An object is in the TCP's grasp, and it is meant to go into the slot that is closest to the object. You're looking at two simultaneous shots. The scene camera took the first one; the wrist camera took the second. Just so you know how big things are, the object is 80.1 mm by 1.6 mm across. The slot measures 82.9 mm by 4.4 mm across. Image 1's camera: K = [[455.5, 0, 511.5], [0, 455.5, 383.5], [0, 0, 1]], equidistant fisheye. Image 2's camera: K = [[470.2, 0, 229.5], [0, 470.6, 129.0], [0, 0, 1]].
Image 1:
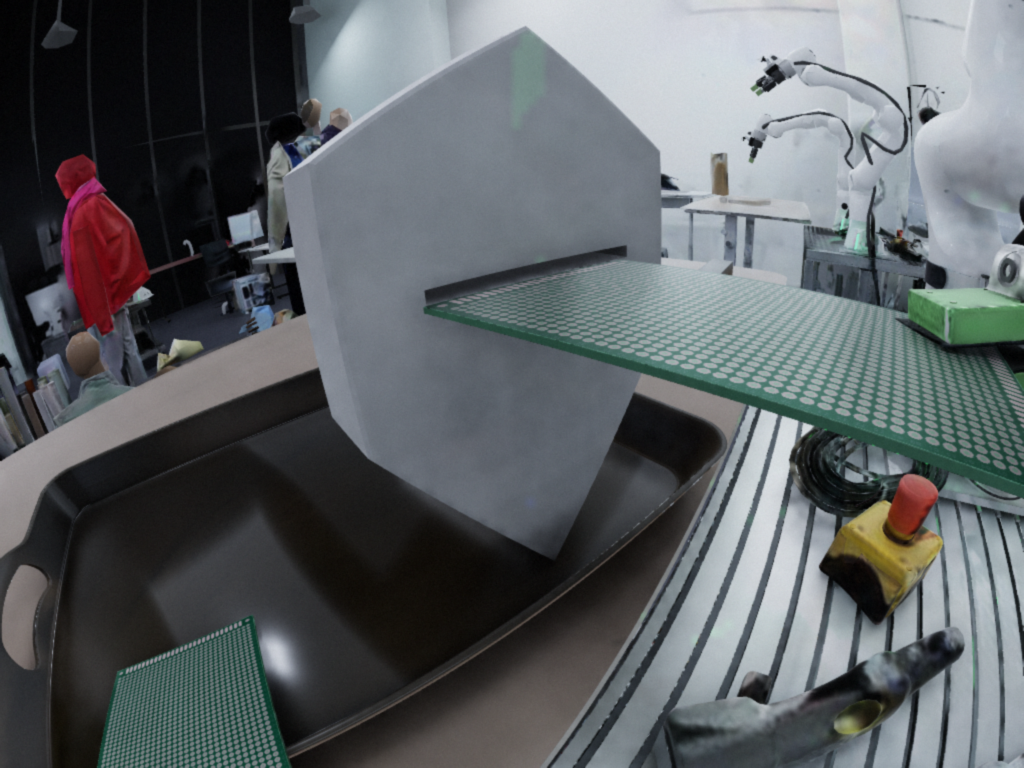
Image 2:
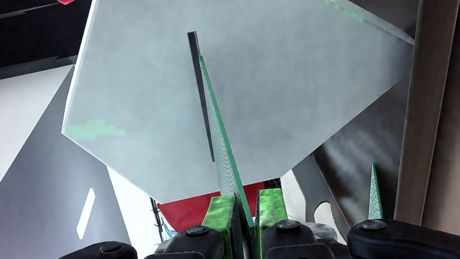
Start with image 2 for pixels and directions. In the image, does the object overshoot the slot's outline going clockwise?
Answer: Yes.

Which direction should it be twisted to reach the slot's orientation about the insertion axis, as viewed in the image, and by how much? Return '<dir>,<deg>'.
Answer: counterclockwise,2

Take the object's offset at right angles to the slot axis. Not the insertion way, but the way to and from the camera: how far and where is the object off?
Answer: 9 mm too far from the camera

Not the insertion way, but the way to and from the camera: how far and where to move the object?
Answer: 9 mm closer to the camera

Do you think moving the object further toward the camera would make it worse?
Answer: No

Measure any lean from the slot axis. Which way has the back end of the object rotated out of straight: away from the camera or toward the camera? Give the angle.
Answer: Toward the camera, 5°
